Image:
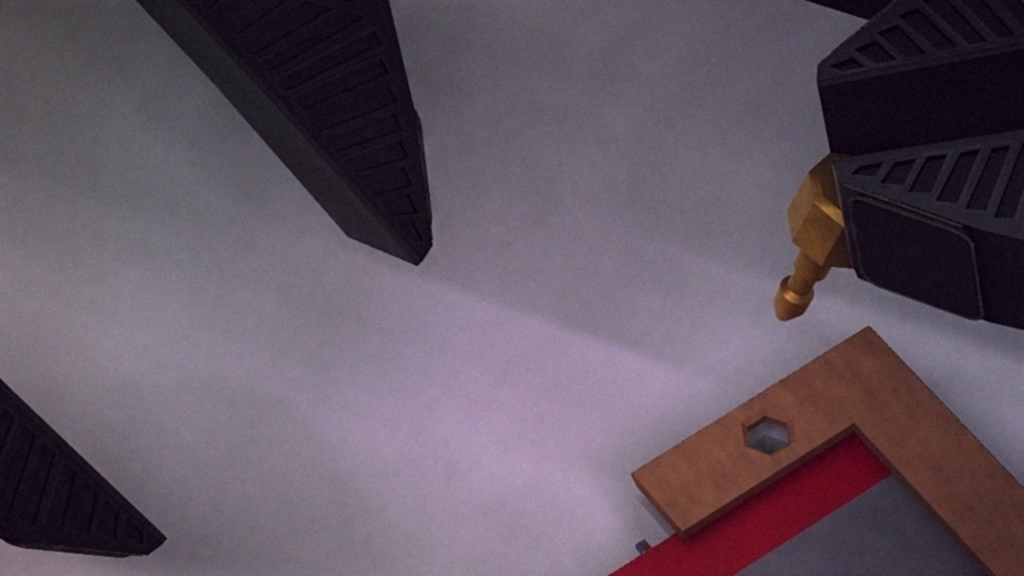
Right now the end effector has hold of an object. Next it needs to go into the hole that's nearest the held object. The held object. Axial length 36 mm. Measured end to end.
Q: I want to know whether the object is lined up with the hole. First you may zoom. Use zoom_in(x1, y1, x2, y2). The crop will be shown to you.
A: zoom_in(630, 180, 950, 500)
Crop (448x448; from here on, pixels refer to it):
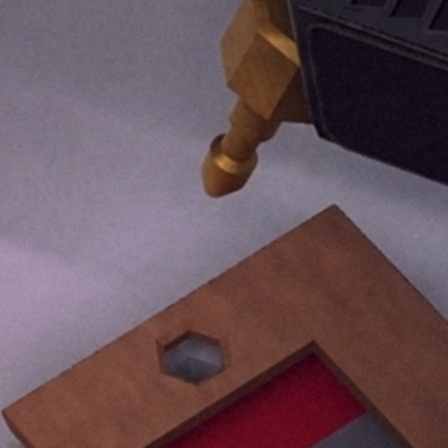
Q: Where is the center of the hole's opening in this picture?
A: (193, 352)
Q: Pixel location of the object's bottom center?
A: (212, 190)
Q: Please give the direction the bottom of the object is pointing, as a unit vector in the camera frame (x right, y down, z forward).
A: [-0.27, 0.57, 0.77]
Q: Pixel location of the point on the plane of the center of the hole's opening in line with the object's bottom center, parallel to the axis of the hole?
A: (212, 330)
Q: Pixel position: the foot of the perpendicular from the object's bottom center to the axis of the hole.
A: (192, 212)
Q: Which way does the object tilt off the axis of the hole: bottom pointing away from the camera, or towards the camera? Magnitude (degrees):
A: towards, 1.3°
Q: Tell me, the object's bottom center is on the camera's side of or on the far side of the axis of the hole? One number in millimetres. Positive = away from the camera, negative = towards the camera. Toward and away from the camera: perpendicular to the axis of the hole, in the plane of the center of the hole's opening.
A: 3
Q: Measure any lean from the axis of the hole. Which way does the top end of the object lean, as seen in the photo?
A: Right
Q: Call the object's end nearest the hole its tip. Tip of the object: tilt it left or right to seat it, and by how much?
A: Right by 19.3°
